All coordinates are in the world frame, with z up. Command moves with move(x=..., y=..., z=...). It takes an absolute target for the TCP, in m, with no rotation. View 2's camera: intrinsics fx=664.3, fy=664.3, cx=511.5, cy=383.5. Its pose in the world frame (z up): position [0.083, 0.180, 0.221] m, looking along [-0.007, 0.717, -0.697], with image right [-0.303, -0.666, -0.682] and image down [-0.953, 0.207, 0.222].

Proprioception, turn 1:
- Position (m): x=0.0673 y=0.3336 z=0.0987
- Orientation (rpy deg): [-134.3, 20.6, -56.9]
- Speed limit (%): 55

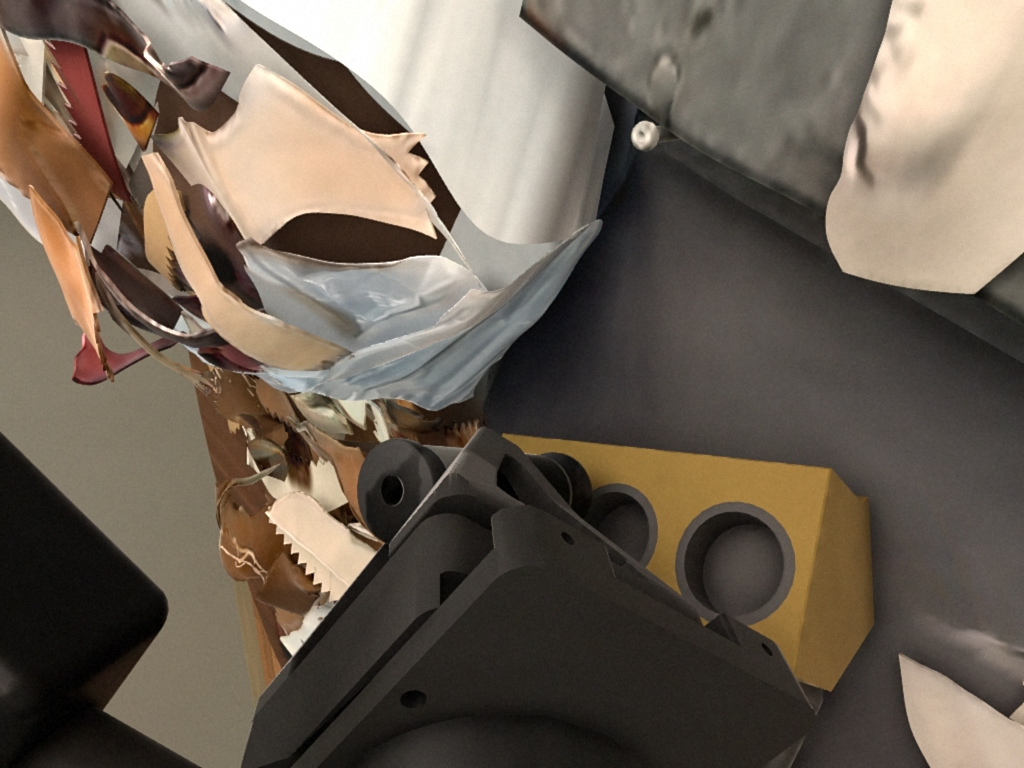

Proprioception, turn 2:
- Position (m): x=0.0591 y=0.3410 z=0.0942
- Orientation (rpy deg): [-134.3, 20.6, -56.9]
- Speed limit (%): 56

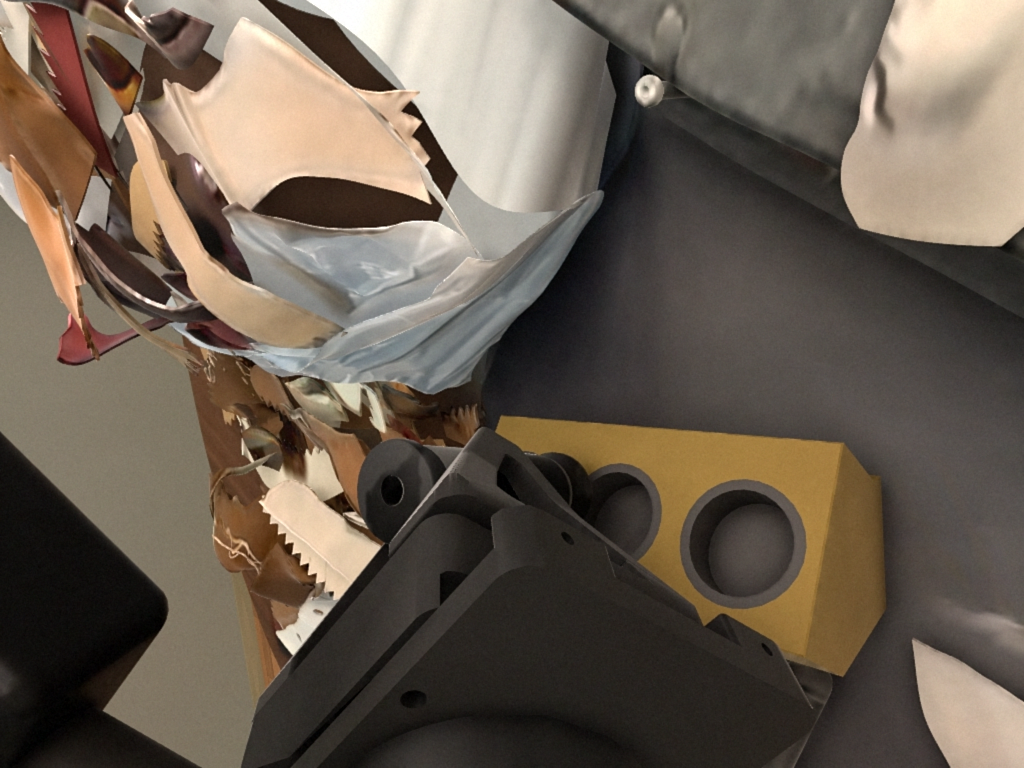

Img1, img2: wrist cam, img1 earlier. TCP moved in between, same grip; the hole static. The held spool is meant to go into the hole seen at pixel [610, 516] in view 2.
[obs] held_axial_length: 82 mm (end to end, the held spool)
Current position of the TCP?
x=0.0591 y=0.3410 z=0.0942

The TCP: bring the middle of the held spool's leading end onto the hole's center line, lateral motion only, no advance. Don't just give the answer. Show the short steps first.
Now at x=0.0591 y=0.3410 z=0.0942
Move by x=-0.0068 y=-0.0182 z=0.0018
x: 0.0591 - 0.0068 = 0.0523
y: 0.3410 - 0.0182 = 0.3228
z: 0.0942 + 0.0018 = 0.0960
Final answer: move(x=0.0523, y=0.3228, z=0.0960)

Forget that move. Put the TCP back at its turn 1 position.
move(x=0.0673, y=0.3336, z=0.0987)
